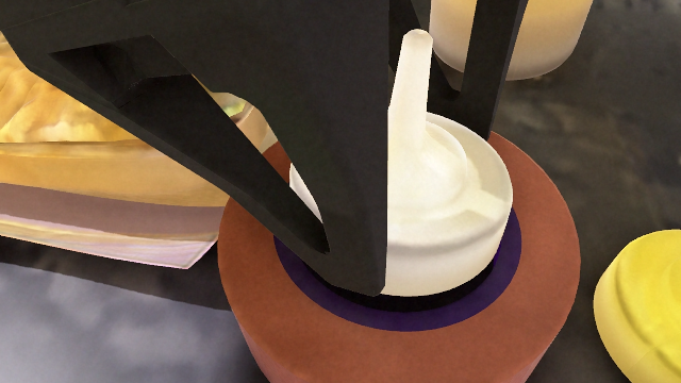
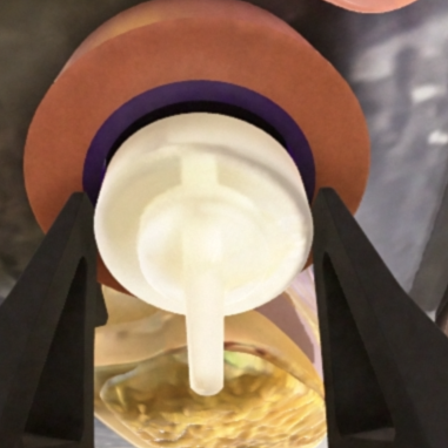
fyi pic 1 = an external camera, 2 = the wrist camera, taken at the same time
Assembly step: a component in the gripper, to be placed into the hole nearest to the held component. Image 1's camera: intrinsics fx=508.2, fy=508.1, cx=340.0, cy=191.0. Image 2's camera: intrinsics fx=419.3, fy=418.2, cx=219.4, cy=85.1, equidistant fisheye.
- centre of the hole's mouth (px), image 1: (394, 221)
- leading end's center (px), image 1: (394, 212)
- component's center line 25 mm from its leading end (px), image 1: (403, 145)
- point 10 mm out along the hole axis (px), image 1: (395, 199)
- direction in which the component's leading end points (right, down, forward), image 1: [-0.01, 0.68, 0.74]
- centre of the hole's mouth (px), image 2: (201, 196)
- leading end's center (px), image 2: (203, 206)
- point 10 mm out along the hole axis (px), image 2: (204, 220)
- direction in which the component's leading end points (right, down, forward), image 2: [-0.04, -0.36, 0.93]
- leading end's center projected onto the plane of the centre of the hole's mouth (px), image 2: (202, 196)
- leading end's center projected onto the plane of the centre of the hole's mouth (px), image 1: (393, 222)
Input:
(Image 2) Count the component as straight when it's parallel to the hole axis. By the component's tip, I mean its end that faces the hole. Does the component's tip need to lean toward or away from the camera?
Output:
It needs to lean toward the camera.
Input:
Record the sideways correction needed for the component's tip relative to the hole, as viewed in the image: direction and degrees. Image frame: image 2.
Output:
Left, 4°
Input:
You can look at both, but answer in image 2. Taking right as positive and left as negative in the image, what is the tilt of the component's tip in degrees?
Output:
4°
